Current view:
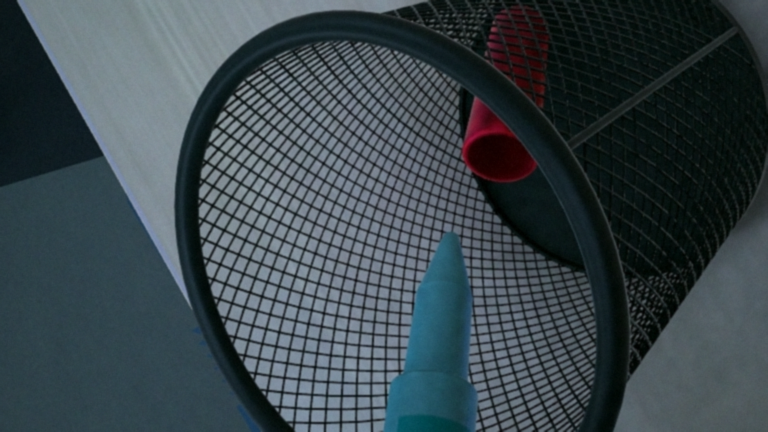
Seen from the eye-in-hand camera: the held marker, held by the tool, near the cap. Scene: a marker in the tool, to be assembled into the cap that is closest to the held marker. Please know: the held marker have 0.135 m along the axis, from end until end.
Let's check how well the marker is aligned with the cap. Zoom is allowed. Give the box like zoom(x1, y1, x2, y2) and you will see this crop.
zoom(270, 60, 610, 400)
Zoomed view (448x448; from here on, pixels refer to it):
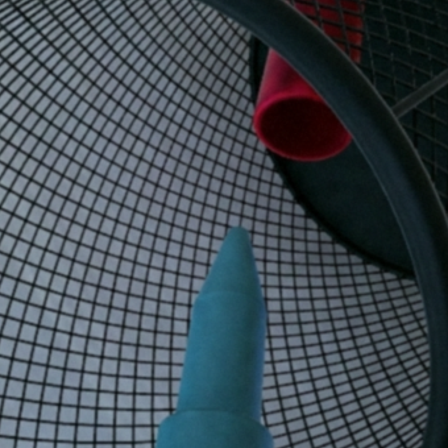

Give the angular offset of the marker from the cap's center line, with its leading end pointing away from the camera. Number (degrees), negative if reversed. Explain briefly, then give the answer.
If it were straight, the marker would be seen about 52° from end-on
It's seen about 54° from end-on
Its back end leans 54 - 52 = 2° further from the camera, so its leading end points nearer to the camera
Answer: -2

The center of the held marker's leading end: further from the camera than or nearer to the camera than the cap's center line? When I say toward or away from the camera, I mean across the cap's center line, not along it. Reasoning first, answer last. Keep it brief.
Leading end at (238, 230), cap at (302, 128)
Gap along the axis ≈ 20.6 mm
Pushed straight in, it lands at (257, 133)
Its miss has a component of 12.7 px further from the camera
Scale that way ≈ 4.14 px/mm
Offset = 12.7 / 4.14 = 3.1 mm
Answer: Further

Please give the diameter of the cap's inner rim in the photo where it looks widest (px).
85 px

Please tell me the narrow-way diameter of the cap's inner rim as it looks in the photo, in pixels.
58 px

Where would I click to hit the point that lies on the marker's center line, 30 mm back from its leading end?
(219, 402)

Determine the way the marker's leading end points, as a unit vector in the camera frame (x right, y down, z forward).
[0.13, -0.79, 0.60]

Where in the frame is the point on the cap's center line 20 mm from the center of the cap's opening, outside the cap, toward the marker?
(287, 223)

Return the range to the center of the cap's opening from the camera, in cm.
19.9 cm
